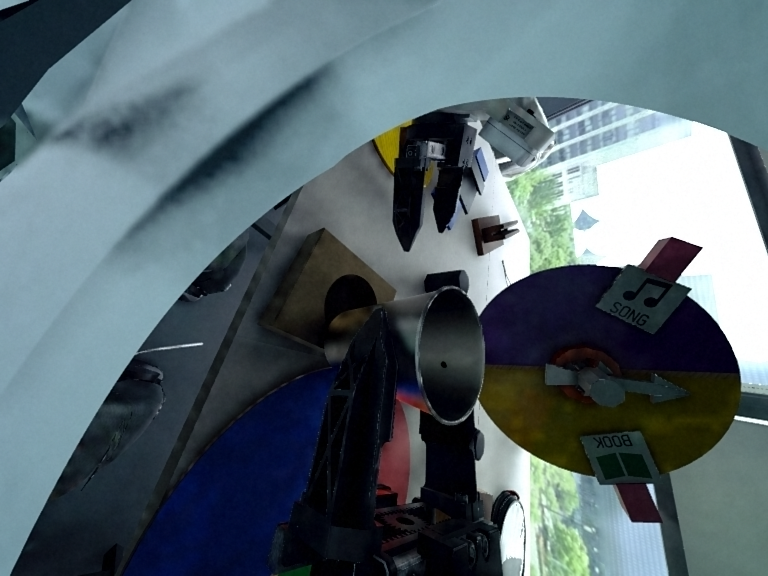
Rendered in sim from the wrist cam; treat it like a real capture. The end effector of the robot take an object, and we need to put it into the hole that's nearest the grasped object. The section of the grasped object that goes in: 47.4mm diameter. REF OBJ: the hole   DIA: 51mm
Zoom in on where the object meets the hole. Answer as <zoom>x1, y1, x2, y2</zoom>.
<zoom>250, 180, 480, 410</zoom>
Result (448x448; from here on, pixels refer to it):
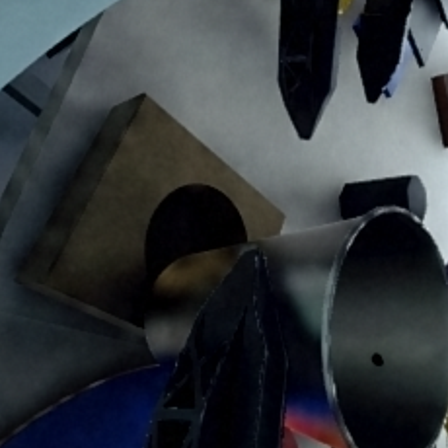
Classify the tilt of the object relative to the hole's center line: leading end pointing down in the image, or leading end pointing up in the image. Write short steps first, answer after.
Leading end at [197, 314]
50 mm back along its center line: [300, 324]
If it were straight, that would be at [306, 329]
The difference has a component of 5.1 px up in the image
At about 3.55 px/mm, that's 5.1 / 3.55 = 1.4 mm
Its tail end leans asin(1.4 / 50) = 2° that way, so its leading end points down in the image
Answer: Down
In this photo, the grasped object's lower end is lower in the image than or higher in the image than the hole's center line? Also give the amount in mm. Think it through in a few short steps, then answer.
Leading end at [197, 314], hole at [202, 249]
Gap along the axis ≈ 2.9 mm
Pushed straight in, it lands at [192, 314]
Its miss has a component of 65.3 px down in the image
Scale that way ≈ 2.68 px/mm
Offset = 65.3 / 2.68 = 24.4 mm
Answer: Lower, 24.4 mm
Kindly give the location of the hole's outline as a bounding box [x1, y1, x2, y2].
[144, 183, 248, 316]
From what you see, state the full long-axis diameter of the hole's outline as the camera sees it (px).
133 px
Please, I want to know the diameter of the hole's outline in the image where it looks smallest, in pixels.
103 px
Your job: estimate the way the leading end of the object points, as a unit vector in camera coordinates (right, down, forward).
[-0.70, 0.11, 0.71]
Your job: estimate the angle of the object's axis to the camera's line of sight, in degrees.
37°
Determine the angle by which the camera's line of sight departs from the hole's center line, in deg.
40°
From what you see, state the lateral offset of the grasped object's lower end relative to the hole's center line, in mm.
24.5 mm
